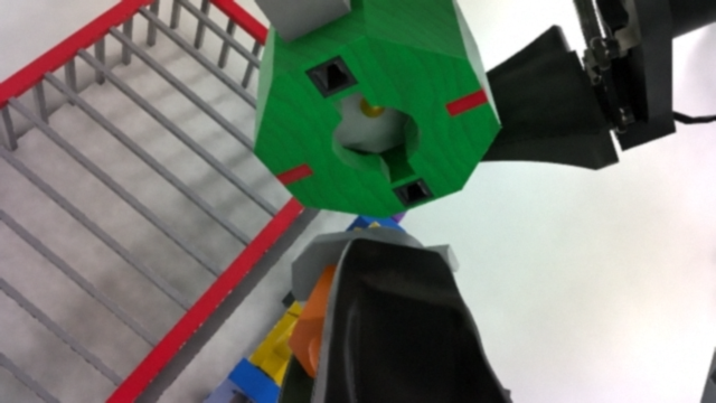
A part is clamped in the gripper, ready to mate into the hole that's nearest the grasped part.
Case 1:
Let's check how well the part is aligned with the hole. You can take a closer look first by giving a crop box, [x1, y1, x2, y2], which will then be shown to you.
[170, 0, 540, 370]
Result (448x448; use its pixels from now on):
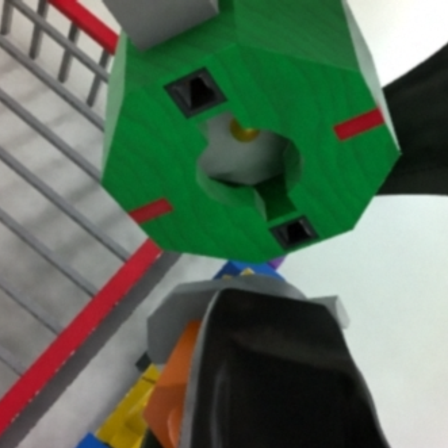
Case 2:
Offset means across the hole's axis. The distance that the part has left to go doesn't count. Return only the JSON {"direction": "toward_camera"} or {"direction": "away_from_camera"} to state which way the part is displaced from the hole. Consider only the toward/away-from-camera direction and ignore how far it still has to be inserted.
{"direction": "away_from_camera"}
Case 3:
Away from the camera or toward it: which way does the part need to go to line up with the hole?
toward
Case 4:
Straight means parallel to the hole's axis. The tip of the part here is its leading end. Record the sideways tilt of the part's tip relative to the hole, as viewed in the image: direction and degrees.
Right, 22°
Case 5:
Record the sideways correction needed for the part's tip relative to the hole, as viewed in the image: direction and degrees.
Left, 22°
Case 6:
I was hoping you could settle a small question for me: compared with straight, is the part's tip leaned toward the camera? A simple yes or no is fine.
No
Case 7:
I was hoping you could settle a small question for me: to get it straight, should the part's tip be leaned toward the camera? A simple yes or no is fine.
Yes
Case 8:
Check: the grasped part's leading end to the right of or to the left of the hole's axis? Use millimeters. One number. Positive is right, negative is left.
0.5
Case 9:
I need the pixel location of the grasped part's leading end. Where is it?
(267, 312)
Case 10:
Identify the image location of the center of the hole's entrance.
(249, 169)
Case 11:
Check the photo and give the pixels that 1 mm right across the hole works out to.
4.2
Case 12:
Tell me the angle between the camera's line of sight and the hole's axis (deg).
44°
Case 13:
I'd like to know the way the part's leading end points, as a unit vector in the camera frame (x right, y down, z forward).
[0.34, -0.62, 0.71]
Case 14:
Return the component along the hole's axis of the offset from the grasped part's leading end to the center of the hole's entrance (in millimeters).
39.8 mm
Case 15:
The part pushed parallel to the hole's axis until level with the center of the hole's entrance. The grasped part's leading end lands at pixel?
(252, 176)
